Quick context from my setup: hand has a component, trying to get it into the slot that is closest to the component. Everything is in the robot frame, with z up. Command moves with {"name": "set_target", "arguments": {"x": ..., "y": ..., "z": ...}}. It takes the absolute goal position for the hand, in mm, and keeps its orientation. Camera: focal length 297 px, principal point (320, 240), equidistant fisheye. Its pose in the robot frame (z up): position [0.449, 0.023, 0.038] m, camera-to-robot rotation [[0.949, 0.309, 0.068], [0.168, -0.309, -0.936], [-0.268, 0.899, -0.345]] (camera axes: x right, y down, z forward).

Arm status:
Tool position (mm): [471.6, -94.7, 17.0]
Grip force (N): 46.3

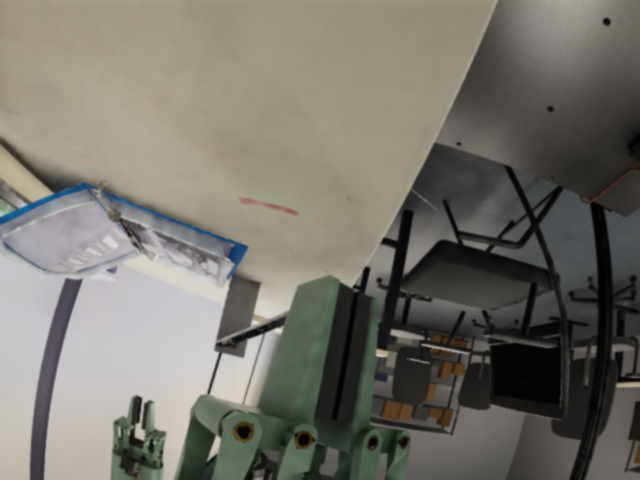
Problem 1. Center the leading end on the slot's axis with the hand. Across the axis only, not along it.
{"name": "set_target", "arguments": {"x": 479.9, "y": -96.2, "z": 16.2}}
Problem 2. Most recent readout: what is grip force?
46.3 N
